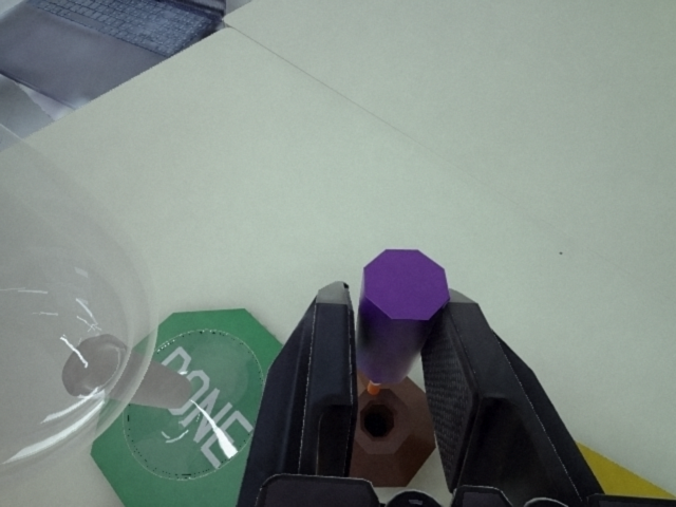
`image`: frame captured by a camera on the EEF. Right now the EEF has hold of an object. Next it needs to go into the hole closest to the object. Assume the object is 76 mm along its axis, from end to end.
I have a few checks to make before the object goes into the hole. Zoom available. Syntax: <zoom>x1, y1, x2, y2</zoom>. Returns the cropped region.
<zoom>270, 320, 450, 500</zoom>
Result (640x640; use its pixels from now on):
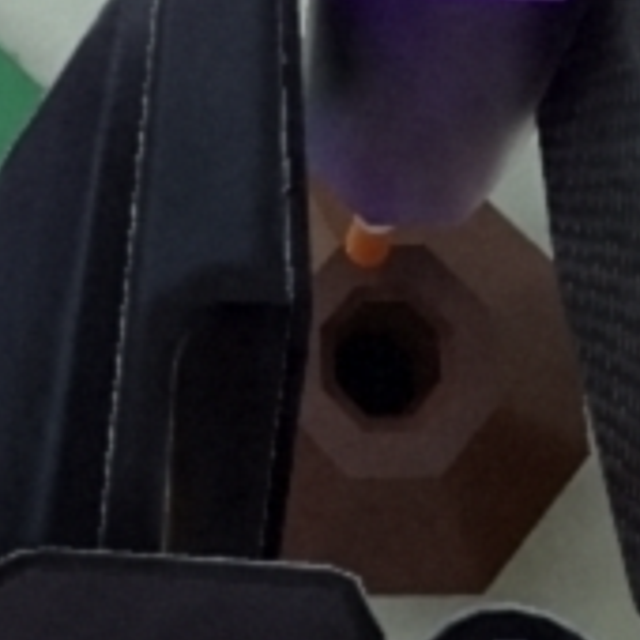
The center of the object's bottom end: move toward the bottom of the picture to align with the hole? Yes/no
yes
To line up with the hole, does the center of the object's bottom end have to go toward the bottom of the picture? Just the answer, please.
yes
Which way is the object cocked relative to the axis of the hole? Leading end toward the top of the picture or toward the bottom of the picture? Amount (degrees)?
down, 9°
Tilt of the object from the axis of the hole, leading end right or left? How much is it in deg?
left, 3°
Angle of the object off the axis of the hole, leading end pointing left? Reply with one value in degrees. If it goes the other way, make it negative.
3
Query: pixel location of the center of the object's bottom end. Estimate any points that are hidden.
(365, 250)
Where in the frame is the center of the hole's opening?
(387, 356)
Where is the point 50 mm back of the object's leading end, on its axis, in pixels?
(427, 48)
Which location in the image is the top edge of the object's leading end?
(364, 229)
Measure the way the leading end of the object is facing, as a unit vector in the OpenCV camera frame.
[-0.02, 0.60, 0.80]
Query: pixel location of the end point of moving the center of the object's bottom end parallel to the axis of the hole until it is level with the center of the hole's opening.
(364, 252)
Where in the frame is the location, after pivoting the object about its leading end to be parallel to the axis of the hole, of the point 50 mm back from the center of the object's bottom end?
(396, 149)
